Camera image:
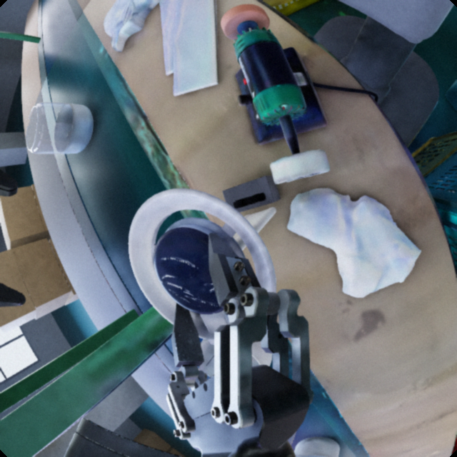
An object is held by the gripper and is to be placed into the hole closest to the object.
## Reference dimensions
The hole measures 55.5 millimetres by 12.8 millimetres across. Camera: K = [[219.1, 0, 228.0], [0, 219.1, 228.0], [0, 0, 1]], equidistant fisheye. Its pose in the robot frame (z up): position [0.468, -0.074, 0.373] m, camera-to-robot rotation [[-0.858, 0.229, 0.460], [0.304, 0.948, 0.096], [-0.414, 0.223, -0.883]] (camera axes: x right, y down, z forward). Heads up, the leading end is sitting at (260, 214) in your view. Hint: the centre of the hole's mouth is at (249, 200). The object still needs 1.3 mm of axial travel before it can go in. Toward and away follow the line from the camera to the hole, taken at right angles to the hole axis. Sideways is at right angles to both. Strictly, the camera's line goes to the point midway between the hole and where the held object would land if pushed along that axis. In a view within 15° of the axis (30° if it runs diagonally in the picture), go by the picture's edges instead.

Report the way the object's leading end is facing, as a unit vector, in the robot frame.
[-0.01, -0.07, -1.00]
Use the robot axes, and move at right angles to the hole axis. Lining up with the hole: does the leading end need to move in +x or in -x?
+x
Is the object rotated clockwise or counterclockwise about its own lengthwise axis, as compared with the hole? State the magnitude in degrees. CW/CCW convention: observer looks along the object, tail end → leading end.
Counterclockwise, 2 deg
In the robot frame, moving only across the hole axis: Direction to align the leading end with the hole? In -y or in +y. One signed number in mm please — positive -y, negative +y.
25.0
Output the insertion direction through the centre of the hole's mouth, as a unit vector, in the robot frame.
[0.00, 0.00, -1.00]
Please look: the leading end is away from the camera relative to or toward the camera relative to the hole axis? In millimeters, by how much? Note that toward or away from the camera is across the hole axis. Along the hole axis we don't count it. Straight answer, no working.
Toward, 8.3 mm
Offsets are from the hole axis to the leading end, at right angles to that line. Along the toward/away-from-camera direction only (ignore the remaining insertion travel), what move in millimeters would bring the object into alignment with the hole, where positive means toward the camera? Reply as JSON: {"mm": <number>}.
{"mm": -8.3}
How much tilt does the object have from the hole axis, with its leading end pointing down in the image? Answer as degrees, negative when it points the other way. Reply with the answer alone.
-4
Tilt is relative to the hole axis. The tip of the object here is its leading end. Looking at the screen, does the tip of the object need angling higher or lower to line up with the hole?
Lower
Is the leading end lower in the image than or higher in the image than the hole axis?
Lower
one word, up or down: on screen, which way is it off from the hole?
down
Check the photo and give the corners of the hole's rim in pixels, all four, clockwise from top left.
(232, 201), (264, 191), (266, 199), (234, 209)
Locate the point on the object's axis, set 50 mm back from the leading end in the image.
(250, 223)
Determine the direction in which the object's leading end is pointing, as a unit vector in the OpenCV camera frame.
[0.39, -0.29, 0.87]
